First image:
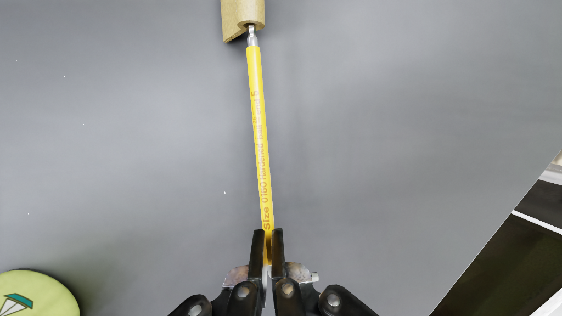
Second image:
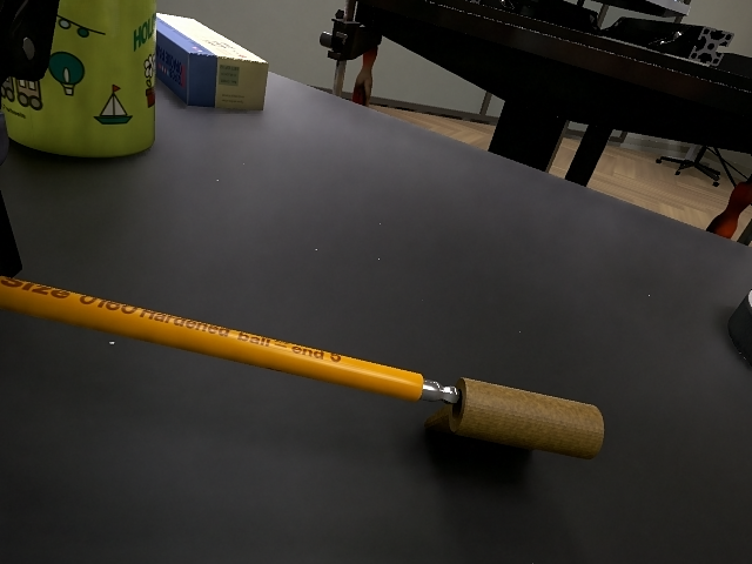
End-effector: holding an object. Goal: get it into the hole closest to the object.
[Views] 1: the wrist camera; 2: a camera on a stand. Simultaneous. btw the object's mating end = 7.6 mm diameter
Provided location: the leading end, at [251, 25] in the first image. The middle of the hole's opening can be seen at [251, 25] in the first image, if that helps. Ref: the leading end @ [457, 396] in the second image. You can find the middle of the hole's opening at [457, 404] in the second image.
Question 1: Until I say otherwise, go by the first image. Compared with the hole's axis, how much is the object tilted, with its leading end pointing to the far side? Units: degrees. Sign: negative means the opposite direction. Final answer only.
4.6
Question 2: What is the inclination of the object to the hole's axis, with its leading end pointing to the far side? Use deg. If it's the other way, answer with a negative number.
4.6
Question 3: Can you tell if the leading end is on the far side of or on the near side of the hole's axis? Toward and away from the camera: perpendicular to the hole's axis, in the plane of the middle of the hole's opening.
Near side
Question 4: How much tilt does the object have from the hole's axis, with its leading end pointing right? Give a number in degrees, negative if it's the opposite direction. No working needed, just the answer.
-3.1
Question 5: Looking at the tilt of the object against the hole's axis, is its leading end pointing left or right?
Left
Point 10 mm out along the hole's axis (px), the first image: [251, 45]
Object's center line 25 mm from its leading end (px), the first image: [255, 74]
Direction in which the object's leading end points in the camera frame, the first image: [-0.07, -0.98, -0.16]
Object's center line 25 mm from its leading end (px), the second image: [370, 377]
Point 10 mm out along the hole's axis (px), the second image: [422, 397]
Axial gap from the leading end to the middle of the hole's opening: 0.10 cm
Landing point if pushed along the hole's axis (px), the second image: [460, 397]
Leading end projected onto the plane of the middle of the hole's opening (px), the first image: [250, 23]
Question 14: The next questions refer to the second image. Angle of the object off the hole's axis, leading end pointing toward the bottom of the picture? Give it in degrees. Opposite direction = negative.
0.9
